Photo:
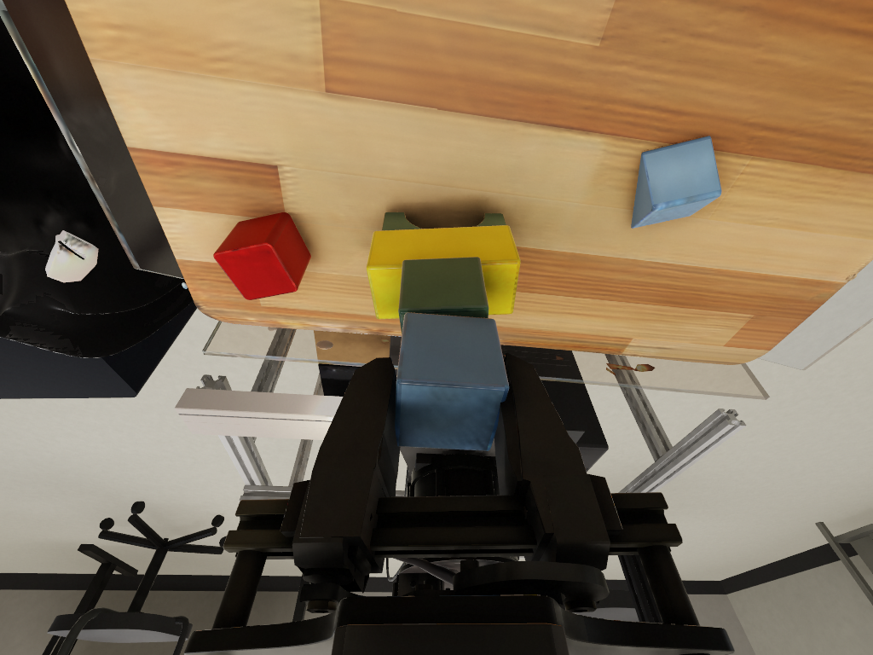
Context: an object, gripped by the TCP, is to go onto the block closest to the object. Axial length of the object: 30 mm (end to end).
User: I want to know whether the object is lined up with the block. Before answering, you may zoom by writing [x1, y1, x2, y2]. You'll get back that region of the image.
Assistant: [350, 270, 540, 460]
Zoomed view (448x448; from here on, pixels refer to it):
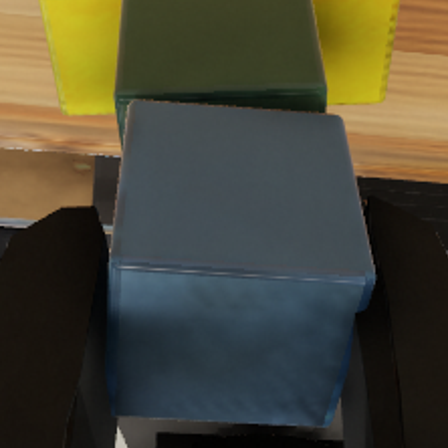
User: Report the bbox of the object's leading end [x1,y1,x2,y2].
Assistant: [121, 95, 344, 259]
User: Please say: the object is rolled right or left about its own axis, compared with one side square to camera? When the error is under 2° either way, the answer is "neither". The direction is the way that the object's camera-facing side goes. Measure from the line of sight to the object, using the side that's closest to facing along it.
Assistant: Right
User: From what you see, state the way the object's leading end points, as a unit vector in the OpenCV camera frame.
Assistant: [0.01, -0.62, 0.78]
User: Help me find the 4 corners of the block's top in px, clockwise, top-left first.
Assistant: [111, 96], [331, 87], [318, 229], [132, 236]
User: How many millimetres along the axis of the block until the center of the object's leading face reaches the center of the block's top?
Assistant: 3 mm
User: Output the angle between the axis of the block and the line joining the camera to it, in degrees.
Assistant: 46.4°
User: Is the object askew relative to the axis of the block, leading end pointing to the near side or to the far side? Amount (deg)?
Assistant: Far side, 5.9°
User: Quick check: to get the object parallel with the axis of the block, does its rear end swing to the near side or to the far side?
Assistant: Far side
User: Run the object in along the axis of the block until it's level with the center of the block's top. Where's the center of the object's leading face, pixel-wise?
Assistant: [225, 170]
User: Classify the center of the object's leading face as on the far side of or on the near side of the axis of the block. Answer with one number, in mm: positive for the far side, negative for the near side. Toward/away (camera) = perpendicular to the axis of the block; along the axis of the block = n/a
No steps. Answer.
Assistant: 0
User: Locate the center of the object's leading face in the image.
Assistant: [225, 183]
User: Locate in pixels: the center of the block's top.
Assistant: [223, 168]
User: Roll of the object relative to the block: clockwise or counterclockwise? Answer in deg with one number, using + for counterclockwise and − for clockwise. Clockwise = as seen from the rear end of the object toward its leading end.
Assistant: -7.1
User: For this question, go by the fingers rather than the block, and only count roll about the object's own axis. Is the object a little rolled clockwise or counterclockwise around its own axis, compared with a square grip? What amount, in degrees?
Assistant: Clockwise, 7.7°
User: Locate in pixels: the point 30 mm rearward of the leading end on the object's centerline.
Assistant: [229, 355]
